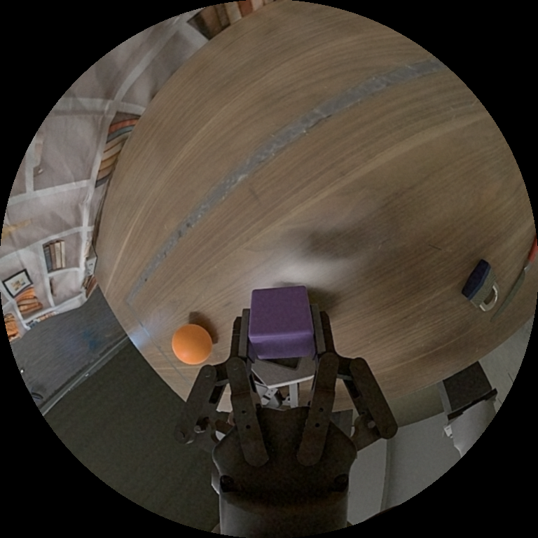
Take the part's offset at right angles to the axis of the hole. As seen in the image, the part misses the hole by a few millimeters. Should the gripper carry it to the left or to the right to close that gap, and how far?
To the left, 1.7 mm

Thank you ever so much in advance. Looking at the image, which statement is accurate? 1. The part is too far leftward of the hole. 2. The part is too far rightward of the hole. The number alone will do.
2

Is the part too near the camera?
Yes

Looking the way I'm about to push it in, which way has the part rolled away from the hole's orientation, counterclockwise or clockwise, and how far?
Counterclockwise, 20°.

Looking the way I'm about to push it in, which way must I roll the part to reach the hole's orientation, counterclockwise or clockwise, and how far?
Clockwise, 20°.

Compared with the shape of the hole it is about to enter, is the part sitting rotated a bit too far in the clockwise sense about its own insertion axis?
No

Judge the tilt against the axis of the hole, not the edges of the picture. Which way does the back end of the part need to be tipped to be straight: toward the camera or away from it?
The back end needs to be tipped toward the camera.

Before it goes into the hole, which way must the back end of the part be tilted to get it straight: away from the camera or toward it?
The back end must be tilted 7° toward the camera.
